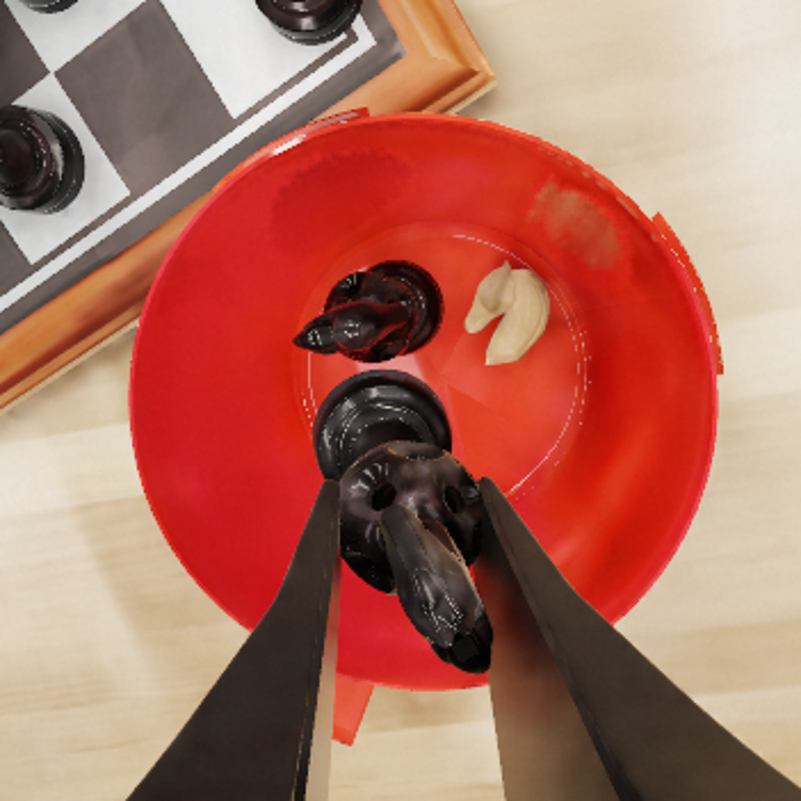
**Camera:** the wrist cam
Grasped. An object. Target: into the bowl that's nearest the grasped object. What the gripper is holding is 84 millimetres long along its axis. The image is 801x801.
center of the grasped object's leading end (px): (381, 435)
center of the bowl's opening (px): (413, 425)
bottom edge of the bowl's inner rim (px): (414, 686)
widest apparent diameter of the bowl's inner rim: 578 px
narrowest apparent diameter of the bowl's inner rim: 561 px
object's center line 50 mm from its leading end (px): (409, 526)
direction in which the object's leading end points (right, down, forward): [-0.15, -0.30, 0.94]

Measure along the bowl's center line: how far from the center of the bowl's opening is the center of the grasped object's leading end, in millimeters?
Hard to tell when looking along the axis: roughly 0 to 13 mm. A look from the side would help.
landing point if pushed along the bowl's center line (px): (385, 429)

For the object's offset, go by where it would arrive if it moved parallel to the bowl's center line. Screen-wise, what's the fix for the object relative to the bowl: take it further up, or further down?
Take it further up on the screen.

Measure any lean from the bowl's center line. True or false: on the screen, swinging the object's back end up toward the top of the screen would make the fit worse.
False

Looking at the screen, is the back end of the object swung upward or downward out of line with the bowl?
downward

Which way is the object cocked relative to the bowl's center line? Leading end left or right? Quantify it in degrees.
left, 14°

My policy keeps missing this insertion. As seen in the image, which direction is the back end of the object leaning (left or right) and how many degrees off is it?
Right, 14 degrees
